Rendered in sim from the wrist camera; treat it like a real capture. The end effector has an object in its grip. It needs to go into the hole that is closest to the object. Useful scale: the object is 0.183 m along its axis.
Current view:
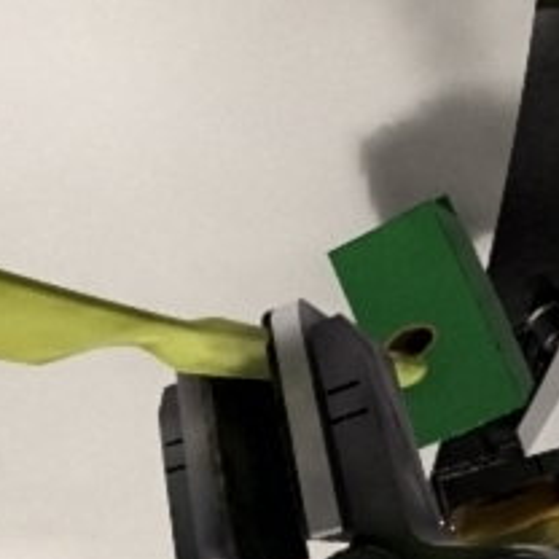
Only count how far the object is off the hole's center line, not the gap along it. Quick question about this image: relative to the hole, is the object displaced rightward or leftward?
It's displaced rightward.

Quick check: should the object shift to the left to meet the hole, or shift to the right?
It should shift to the left.

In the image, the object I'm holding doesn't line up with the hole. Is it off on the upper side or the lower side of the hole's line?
lower

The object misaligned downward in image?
Yes

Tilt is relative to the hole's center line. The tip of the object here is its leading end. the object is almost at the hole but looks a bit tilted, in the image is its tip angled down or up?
its tip is angled down.

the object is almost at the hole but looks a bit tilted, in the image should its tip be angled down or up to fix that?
its tip should be angled up.

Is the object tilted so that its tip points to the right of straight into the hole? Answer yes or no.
yes

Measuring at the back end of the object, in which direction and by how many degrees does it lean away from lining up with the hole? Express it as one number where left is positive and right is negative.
+3°

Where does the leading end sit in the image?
(410, 373)

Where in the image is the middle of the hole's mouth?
(409, 344)

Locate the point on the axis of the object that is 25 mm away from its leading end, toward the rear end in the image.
(380, 370)

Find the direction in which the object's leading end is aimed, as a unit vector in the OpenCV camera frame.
[0.47, 0.35, 0.81]

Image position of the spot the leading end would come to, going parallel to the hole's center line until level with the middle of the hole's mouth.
(425, 366)

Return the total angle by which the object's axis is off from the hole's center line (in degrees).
9 deg
